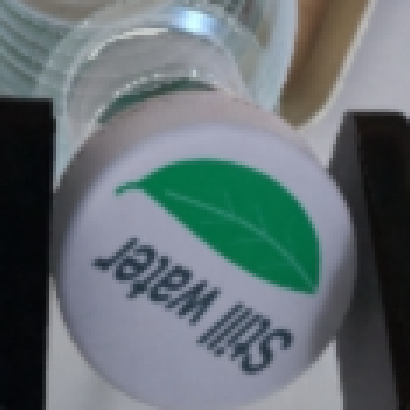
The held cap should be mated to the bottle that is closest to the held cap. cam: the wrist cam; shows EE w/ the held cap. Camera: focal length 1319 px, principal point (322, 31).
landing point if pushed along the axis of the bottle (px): (170, 157)
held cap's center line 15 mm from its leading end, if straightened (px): (212, 293)
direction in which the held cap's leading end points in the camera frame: [-0.22, -0.13, 0.97]
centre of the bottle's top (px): (171, 157)
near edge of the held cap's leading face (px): (151, 97)
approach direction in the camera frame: [-0.22, -0.29, 0.93]
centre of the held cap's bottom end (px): (193, 230)
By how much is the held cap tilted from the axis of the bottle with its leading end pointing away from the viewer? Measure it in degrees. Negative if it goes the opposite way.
9
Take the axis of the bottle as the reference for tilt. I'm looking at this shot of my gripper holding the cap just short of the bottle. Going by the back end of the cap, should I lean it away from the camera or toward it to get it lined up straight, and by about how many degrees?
Away from the camera, 9°
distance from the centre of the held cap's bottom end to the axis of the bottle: 0.1 mm
